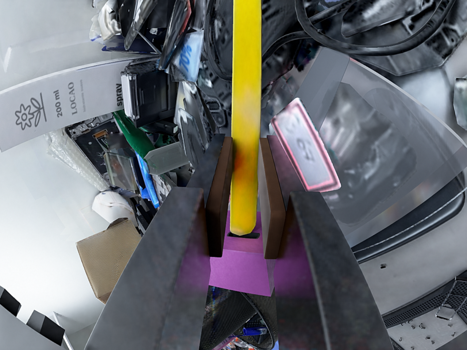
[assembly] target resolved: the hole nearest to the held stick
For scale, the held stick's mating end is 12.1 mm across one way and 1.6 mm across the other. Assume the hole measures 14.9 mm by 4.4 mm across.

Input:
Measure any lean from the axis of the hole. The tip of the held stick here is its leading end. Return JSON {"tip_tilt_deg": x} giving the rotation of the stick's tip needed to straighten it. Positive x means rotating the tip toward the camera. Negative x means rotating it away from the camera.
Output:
{"tip_tilt_deg": 5}

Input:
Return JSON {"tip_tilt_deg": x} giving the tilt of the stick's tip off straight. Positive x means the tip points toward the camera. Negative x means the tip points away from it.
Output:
{"tip_tilt_deg": -5}

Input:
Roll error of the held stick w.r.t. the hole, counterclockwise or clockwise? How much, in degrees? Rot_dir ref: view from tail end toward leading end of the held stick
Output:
26° counterclockwise

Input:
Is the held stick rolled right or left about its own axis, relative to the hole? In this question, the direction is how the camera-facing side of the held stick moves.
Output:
Right

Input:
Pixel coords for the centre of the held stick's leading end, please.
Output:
[242, 235]

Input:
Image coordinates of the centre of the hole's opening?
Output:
[243, 234]

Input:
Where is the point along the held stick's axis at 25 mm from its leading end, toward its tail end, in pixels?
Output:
[243, 189]

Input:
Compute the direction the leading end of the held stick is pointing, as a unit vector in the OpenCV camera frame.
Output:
[-0.01, 0.91, 0.40]

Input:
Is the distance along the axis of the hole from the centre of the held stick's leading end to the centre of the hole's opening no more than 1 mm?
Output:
Yes

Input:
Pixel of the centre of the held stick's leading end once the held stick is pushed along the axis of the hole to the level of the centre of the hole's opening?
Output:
[242, 235]
